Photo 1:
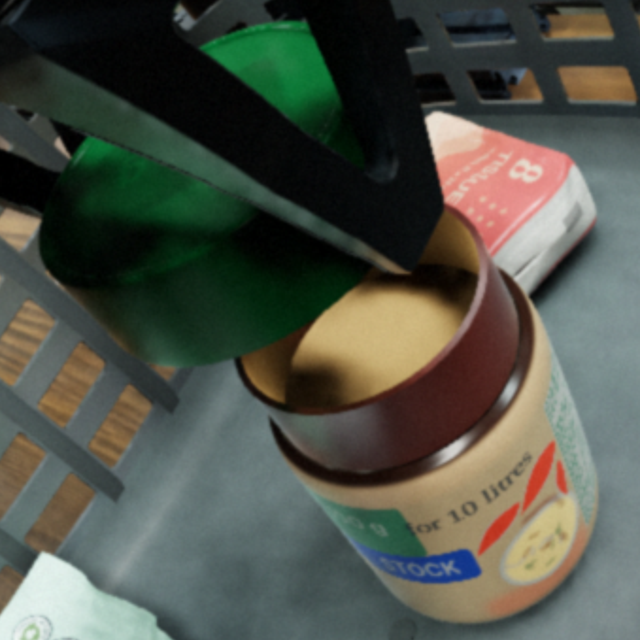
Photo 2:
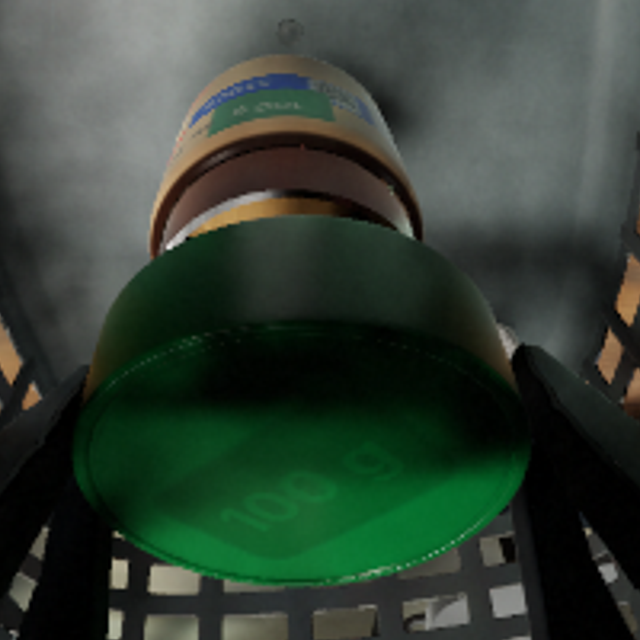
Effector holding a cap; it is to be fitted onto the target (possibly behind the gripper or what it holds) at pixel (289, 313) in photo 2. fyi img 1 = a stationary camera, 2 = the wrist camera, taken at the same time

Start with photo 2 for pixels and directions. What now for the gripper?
Move the cap 0.1 cm left and 0.8 cm to the far side. Then guide it straight on.
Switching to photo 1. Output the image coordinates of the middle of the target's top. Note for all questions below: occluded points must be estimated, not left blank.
(353, 296)
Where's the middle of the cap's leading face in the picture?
(249, 221)
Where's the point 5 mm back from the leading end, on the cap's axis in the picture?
(234, 202)
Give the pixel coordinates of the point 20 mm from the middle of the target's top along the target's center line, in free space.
(303, 226)
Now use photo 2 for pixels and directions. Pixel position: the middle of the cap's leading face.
(299, 390)
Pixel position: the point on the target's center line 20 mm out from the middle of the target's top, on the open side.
(292, 382)
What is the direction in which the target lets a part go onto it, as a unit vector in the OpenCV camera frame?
[-0.05, -0.60, 0.80]
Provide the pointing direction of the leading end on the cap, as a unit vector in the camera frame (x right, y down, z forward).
[-0.03, -0.60, 0.80]
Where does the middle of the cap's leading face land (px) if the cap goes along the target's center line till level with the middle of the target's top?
(294, 281)
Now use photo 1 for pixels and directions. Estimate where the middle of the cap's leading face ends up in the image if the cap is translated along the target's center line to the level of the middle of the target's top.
(328, 326)
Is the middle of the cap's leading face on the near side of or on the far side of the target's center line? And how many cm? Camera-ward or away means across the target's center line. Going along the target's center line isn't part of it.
0.3 cm to the near side
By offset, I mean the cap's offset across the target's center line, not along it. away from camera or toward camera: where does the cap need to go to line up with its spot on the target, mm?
away from camera, 3 mm
